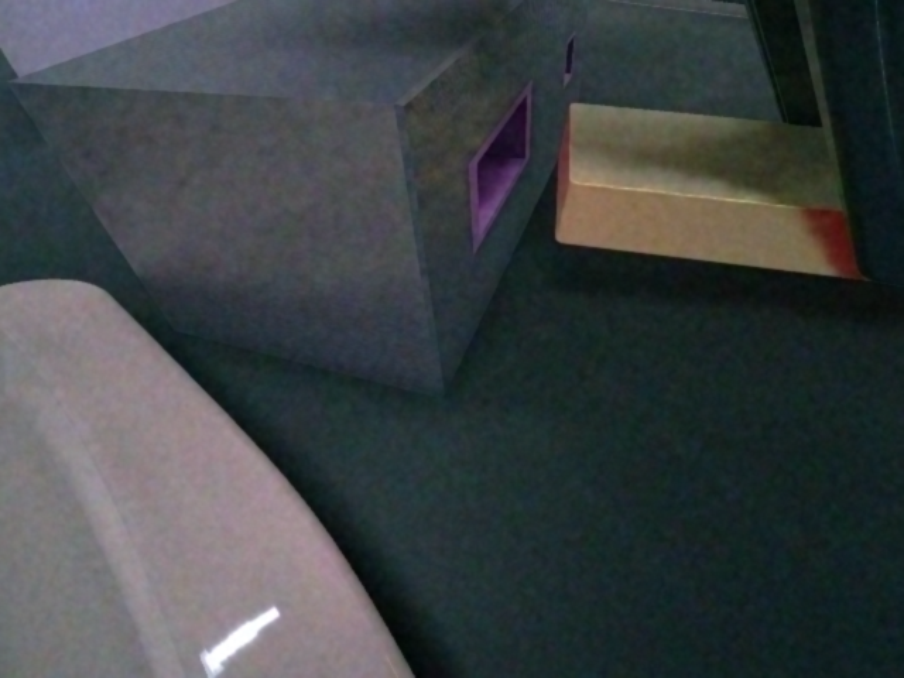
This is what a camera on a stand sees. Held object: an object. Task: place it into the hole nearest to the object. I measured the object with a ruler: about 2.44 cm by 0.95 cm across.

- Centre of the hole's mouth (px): (504, 160)
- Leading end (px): (562, 168)
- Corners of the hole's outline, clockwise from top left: (527, 93), (525, 158), (479, 236), (476, 163)
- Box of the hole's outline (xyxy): [476, 93, 527, 236]
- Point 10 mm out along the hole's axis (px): (570, 166)
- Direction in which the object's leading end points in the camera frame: [-0.99, -0.14, 0.09]
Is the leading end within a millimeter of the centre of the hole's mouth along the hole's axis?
No
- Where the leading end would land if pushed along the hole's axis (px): (505, 162)
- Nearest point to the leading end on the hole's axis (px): (563, 165)
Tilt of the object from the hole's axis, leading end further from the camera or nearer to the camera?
Nearer
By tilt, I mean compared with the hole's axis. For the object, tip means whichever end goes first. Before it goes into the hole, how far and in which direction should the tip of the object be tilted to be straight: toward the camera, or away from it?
12.9° away from the camera
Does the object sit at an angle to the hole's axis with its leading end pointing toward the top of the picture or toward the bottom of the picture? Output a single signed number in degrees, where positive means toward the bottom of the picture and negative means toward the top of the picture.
-0.9
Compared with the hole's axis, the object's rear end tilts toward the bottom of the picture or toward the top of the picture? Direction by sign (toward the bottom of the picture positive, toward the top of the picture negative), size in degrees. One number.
0.9
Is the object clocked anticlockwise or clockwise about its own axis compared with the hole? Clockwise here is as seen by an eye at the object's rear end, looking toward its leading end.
Anticlockwise
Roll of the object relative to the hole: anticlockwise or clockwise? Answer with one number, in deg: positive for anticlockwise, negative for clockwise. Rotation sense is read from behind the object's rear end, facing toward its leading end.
1.9
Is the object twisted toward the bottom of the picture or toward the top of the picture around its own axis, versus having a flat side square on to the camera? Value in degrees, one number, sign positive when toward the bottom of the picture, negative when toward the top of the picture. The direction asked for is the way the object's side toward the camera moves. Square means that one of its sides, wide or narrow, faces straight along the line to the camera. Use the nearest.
27.9
